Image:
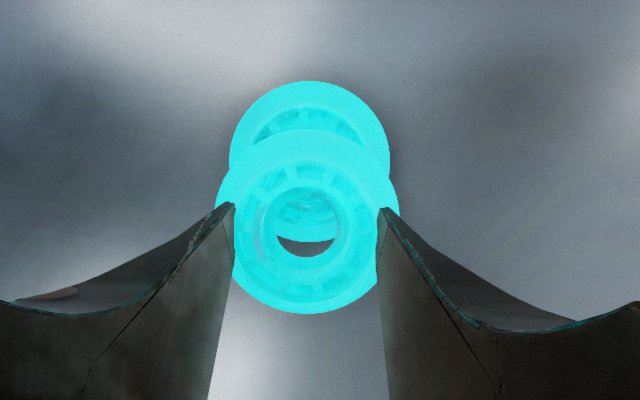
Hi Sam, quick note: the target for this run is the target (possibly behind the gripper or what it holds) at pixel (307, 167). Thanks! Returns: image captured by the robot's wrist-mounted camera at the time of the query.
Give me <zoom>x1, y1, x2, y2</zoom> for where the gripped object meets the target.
<zoom>160, 50, 510, 400</zoom>
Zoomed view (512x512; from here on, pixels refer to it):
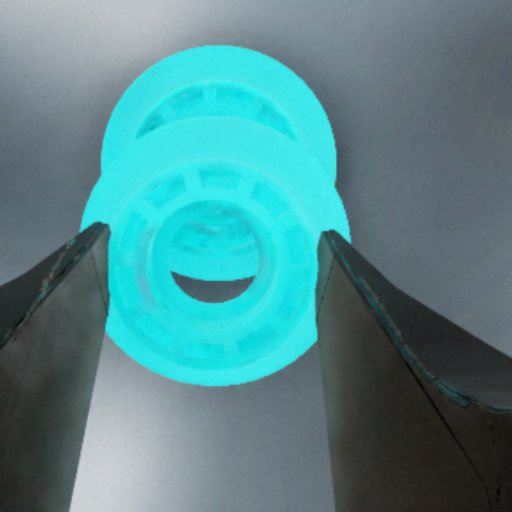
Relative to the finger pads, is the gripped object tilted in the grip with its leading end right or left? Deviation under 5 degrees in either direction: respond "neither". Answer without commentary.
neither
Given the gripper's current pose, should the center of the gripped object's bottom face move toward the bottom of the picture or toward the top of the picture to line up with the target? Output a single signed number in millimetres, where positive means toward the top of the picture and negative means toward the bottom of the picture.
18.5
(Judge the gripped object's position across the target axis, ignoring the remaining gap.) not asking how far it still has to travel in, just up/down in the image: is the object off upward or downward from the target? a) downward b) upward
a
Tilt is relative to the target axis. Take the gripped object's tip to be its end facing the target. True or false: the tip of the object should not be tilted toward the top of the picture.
False
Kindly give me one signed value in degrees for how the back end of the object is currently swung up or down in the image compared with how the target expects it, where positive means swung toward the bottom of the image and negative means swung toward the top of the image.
-3°
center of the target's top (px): (216, 171)
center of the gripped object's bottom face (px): (214, 251)
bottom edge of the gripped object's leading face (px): (215, 384)
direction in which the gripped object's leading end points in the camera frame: [0.00, -0.08, 1.00]
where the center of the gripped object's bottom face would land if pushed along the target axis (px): (215, 248)
